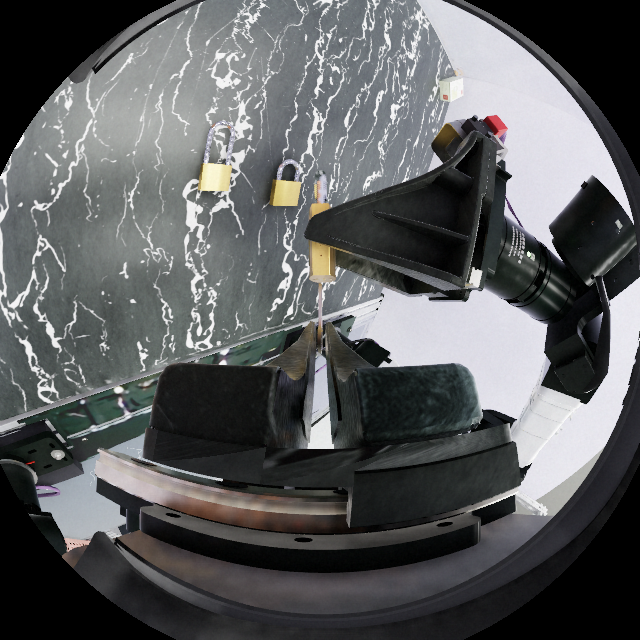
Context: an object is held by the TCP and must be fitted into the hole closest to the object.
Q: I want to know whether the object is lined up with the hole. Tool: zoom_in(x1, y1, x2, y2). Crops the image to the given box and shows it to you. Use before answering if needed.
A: zoom_in(270, 250, 370, 350)
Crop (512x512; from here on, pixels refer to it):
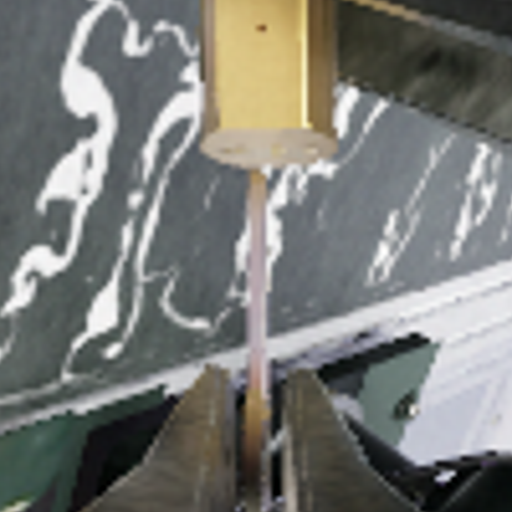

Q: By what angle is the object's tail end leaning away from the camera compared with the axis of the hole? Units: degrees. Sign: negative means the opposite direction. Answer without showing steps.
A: -3.6

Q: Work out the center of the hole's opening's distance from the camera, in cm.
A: 14.5 cm

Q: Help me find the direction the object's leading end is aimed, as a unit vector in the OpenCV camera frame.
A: [0.00, -1.00, -0.02]

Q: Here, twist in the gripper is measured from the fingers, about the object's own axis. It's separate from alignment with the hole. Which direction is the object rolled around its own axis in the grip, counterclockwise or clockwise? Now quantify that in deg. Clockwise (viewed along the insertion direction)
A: Unclear from this view: somewhere between 20.0° clockwise and 33.0° counterclockwise. A closer look or another angle would help.

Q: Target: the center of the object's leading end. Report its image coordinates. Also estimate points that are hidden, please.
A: [257, 171]

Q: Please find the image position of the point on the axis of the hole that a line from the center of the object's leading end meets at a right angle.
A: [270, 171]

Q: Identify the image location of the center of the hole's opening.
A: [270, 153]

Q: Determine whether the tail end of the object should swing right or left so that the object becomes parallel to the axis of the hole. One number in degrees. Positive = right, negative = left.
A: 0.9

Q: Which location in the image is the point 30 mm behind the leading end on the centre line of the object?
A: [257, 428]

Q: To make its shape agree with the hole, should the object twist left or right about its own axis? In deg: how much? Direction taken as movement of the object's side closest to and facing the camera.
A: Hard to tell from this view: somewhere between 11.0° left and 42.0° right. A closer look or another angle would help.

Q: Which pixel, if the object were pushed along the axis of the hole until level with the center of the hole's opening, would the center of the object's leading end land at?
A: [257, 153]
